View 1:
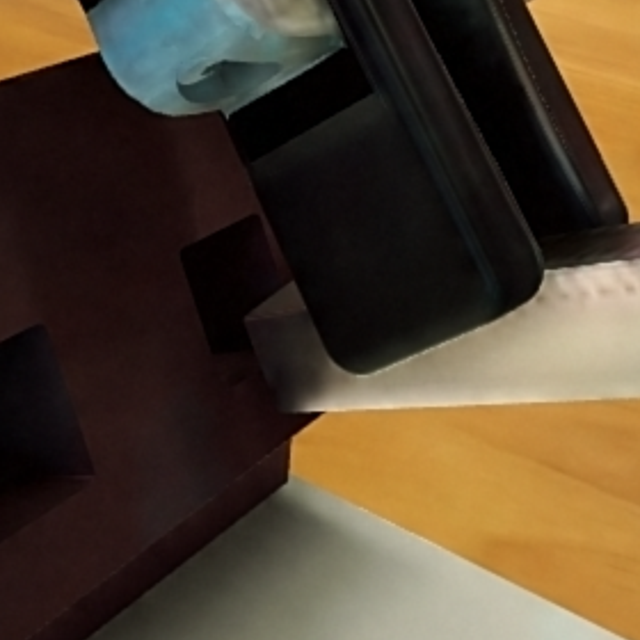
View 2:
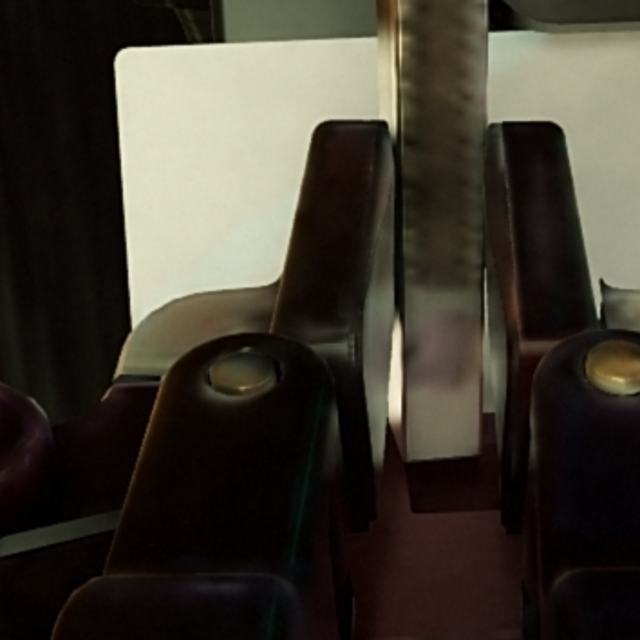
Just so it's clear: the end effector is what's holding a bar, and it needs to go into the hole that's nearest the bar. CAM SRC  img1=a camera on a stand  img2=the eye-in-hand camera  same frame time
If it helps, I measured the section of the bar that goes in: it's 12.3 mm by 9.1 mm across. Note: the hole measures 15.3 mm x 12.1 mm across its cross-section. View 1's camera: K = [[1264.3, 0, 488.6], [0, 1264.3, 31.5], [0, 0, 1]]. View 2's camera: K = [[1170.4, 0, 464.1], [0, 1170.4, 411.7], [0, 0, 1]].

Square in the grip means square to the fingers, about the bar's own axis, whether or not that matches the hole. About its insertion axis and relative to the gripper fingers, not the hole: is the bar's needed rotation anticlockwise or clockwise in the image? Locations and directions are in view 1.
clockwise
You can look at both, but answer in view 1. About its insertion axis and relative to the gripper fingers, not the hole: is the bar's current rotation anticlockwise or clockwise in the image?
anticlockwise
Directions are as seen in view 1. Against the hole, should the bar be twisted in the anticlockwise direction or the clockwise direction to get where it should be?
clockwise
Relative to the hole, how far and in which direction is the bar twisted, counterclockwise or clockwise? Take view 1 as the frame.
It's twisted 5° counterclockwise.
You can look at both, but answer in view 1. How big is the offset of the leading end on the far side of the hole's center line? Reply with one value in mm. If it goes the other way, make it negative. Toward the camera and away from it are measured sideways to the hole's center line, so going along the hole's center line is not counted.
+4
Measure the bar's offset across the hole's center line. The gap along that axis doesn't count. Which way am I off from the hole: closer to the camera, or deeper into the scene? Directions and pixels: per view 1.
Deeper into the scene.
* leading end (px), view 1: (284, 345)
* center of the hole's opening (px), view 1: (242, 298)
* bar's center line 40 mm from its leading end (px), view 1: (612, 312)
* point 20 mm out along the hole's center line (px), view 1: (389, 279)
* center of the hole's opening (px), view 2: (460, 476)
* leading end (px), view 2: (434, 440)
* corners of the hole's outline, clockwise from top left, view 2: (402, 447), (504, 442), (524, 508), (411, 515)
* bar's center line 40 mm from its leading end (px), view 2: (430, 89)
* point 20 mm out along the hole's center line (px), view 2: (460, 309)
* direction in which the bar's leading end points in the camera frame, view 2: [0.00, 0.90, 0.44]
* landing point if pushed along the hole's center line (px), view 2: (434, 451)
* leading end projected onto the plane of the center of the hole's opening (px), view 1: (275, 346)
